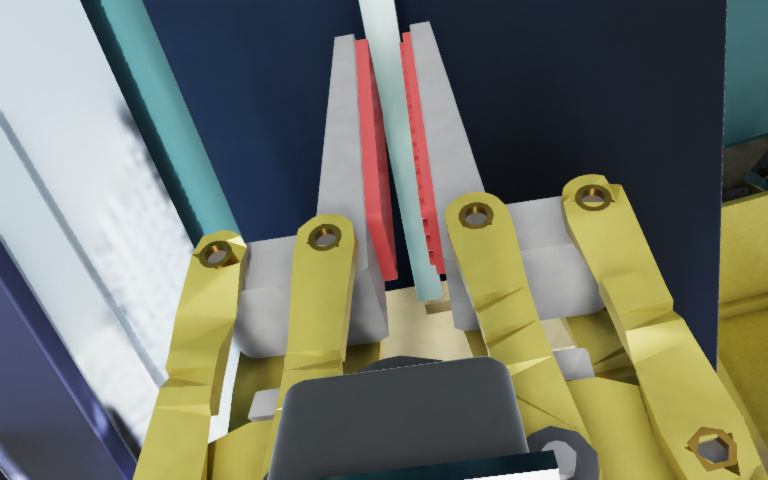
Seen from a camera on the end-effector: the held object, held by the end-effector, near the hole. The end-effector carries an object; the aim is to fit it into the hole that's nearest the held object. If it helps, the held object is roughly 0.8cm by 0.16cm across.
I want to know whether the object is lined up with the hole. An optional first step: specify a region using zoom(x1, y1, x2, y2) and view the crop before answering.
zoom(400, 240, 530, 370)
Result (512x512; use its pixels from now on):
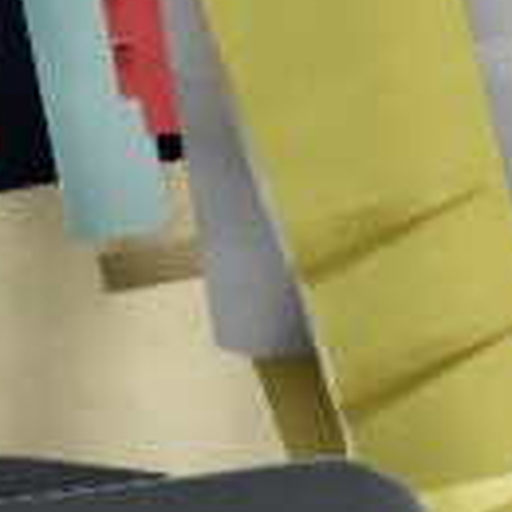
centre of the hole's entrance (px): [157, 265]
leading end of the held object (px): [120, 230]
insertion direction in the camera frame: [0.23, 0.60, 0.77]

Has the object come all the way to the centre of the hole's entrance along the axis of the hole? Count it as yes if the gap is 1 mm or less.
no
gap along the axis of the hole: 11.0 mm
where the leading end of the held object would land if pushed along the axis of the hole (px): [143, 300]

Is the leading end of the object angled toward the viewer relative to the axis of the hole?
yes

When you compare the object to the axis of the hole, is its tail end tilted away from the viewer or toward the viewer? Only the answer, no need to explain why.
away

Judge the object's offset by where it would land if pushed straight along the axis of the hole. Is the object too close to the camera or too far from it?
Too close

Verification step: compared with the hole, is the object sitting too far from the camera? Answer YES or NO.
NO

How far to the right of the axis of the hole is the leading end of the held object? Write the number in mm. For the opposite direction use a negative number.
-2.0

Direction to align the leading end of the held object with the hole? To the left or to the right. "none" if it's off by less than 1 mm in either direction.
right

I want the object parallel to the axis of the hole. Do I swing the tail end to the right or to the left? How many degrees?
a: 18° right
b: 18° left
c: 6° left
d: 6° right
c

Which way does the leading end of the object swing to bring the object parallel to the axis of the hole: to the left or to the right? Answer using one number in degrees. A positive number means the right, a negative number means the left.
6
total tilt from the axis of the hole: 13°
